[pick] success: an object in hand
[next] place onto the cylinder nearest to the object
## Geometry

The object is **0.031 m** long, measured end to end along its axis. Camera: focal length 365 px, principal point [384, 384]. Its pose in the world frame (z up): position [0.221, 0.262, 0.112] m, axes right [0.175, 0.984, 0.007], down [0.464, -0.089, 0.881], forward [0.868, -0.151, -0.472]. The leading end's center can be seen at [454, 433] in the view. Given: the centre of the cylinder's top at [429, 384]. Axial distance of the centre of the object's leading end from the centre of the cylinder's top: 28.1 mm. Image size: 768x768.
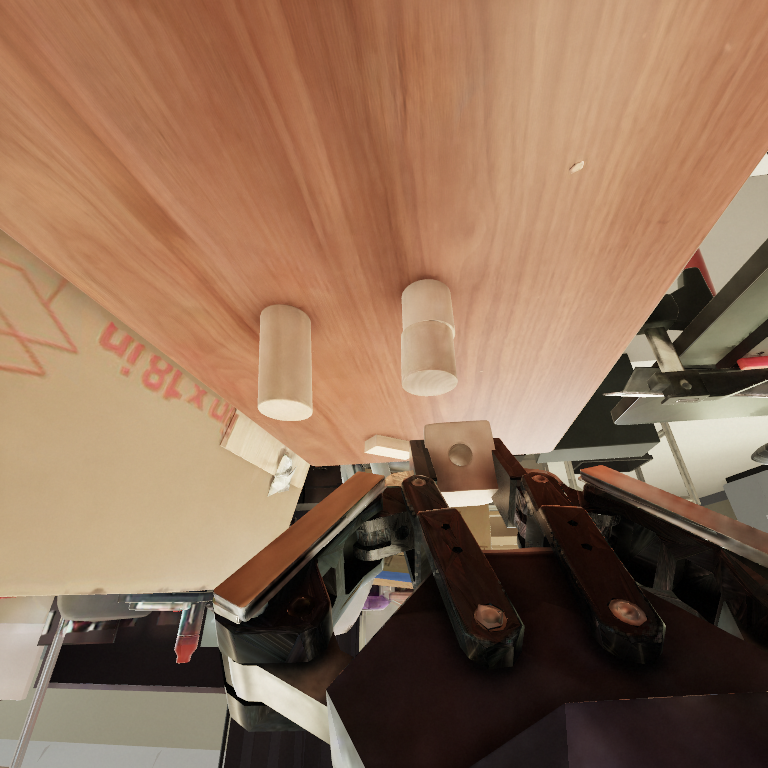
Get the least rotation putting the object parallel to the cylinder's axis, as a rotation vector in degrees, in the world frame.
[1, 2, 0]
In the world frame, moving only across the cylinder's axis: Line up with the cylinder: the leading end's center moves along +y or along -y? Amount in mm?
9.9 mm -y
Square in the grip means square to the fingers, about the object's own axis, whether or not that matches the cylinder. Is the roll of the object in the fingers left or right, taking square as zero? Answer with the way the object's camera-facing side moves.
Left
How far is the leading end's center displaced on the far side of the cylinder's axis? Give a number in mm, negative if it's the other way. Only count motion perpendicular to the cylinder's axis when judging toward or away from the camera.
-0.8
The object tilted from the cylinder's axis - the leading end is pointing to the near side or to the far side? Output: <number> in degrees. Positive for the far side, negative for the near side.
2
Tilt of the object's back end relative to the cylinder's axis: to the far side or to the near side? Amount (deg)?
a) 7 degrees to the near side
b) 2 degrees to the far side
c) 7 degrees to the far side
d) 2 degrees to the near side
d
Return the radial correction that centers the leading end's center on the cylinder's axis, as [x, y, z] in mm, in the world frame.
[0.7, -9.9, 0.0]
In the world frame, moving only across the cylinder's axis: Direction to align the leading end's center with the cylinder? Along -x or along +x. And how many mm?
0.7 mm +x
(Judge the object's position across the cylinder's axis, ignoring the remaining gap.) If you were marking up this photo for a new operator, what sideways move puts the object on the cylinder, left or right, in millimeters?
Left, 9.9 mm
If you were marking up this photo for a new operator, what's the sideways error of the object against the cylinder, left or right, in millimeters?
Right, 9.9 mm
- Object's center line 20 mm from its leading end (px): [459, 475]
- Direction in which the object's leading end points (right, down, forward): [-0.02, -0.86, 0.51]
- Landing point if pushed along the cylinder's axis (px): [448, 381]
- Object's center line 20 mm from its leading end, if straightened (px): [458, 476]
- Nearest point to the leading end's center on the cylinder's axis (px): [433, 435]
